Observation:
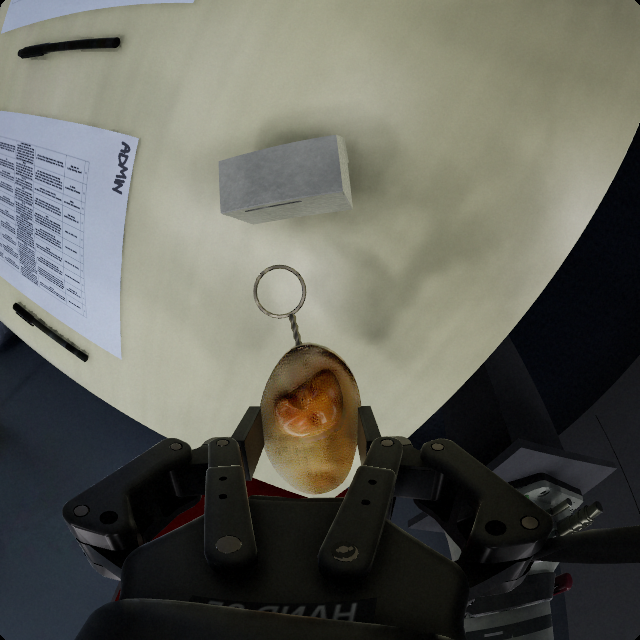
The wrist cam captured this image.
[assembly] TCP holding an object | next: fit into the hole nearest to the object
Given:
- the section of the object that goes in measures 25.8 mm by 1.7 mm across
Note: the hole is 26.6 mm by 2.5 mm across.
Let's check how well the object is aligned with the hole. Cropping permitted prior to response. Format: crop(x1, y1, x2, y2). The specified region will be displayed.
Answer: crop(150, 80, 470, 400)
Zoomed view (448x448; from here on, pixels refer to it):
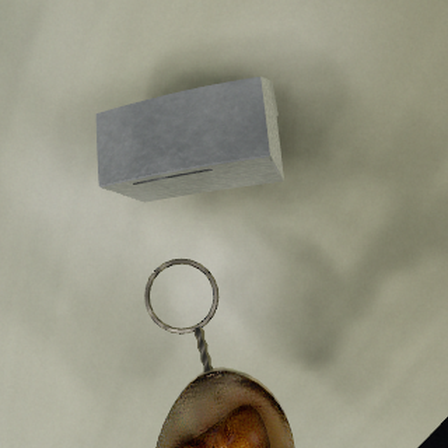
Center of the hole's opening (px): (171,176)
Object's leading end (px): (177,258)
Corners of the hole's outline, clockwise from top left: (131,183), (211,168), (213,170), (134,184)
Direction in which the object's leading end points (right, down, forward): [-0.08, -0.99, -0.13]
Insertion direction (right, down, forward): [-0.09, -0.99, -0.12]
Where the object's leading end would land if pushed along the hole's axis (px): (171,187)
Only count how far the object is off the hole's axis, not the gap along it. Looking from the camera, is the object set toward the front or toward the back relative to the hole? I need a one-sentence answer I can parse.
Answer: It is set toward the back.
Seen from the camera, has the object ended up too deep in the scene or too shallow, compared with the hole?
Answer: Too deep
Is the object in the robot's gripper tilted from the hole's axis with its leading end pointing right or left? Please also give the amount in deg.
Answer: Right, 1 deg
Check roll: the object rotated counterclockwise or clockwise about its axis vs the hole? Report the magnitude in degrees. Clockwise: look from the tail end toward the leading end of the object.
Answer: Clockwise, 11 deg
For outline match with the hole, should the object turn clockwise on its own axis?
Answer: No
